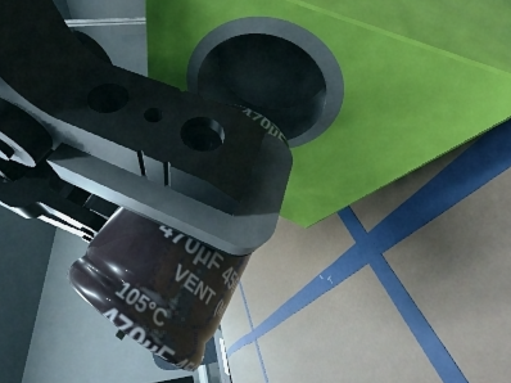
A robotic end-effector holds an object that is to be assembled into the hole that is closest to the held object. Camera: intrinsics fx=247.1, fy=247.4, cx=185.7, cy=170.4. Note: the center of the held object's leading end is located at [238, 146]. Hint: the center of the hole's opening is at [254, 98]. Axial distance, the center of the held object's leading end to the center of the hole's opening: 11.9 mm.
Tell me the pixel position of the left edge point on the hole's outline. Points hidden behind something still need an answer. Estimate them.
[197, 75]
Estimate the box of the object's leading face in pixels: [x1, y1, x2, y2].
[193, 101, 293, 182]
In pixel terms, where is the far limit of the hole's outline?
[238, 136]
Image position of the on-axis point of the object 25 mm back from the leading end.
[194, 216]
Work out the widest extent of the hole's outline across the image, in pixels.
131
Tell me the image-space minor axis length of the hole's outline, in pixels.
107
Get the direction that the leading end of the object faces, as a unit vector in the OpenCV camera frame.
[0.53, -0.72, 0.45]
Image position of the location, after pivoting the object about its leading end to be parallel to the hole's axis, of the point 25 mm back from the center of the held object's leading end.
[205, 222]
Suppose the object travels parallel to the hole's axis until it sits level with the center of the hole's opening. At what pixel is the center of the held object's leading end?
[251, 118]
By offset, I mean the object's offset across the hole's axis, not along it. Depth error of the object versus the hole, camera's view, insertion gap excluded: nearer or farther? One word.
farther
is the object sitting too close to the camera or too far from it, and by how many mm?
too far from the camera, 8 mm
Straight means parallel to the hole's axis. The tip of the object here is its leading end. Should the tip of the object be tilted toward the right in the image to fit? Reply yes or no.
no
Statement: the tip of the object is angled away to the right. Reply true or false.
true
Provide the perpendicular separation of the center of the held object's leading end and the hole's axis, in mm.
8
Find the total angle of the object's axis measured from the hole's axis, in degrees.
7
